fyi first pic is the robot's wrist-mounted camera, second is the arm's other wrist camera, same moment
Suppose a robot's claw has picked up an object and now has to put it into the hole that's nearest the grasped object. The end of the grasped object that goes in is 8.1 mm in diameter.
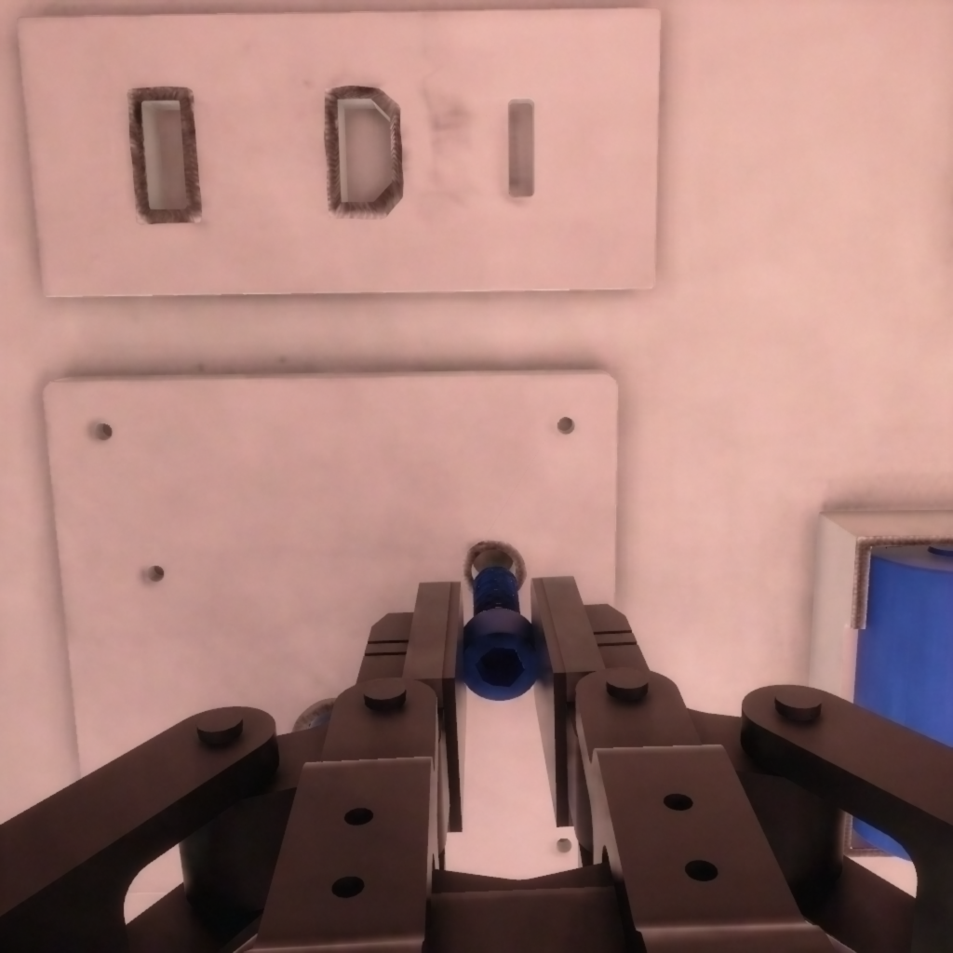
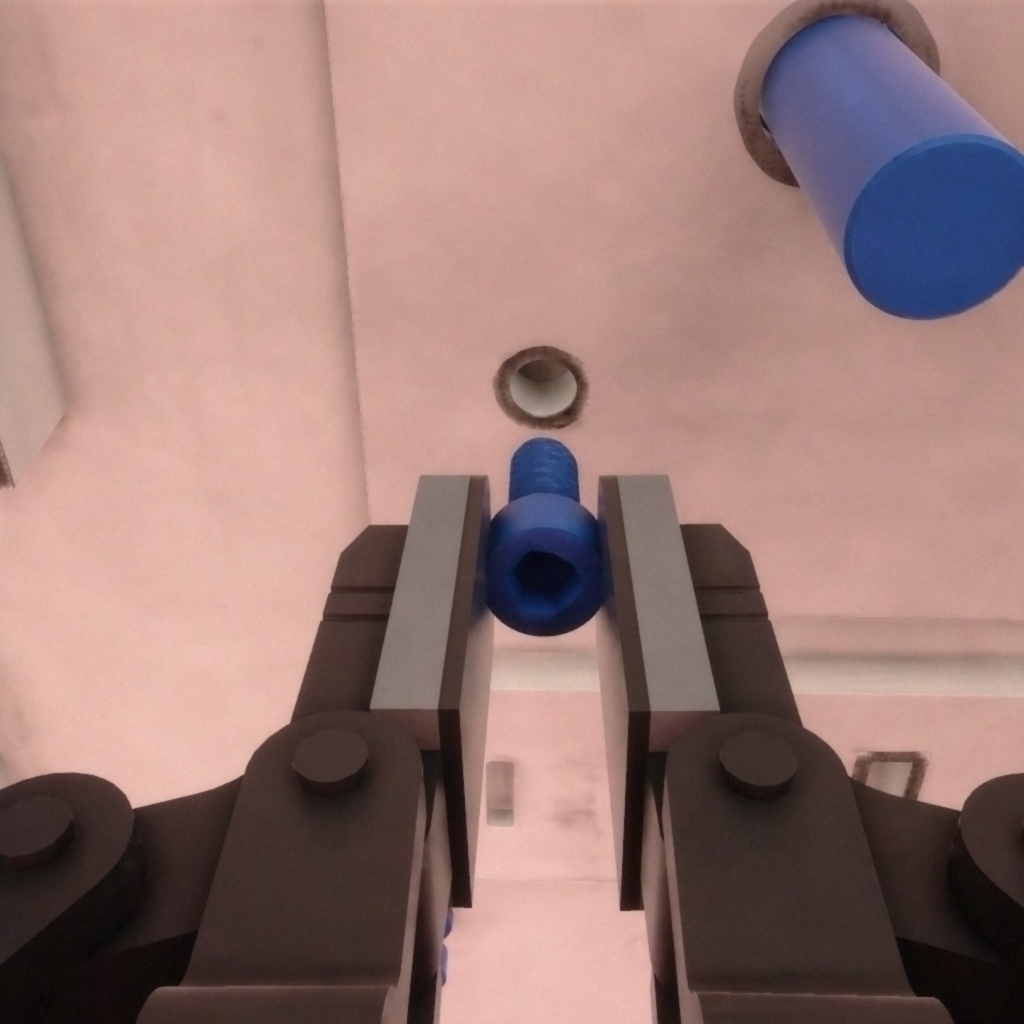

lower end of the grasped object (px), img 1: [494, 585]
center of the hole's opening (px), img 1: [493, 570]
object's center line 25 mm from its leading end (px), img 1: [499, 657]
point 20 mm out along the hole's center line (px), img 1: [495, 602]
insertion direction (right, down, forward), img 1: [0.00, -0.19, 0.98]
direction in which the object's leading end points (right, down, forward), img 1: [-0.01, -0.35, 0.93]
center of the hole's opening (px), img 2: [543, 389]
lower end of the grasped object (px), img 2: [543, 468]
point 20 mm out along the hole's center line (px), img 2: [544, 474]
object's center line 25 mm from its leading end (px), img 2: [544, 569]
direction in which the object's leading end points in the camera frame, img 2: [0.02, -0.44, 0.90]
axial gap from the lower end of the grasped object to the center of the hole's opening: 15.7 mm
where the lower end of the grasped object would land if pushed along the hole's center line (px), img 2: [543, 402]
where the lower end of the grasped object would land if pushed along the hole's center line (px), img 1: [493, 561]
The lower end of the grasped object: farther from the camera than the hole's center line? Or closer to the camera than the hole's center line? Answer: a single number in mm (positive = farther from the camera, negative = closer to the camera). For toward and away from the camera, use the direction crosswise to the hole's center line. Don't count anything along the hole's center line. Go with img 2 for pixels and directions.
2.0
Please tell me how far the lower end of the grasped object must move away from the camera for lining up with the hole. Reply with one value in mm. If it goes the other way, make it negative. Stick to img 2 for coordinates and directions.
-2.0
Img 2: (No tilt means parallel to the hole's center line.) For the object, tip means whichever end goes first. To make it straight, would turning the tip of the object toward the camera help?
Yes
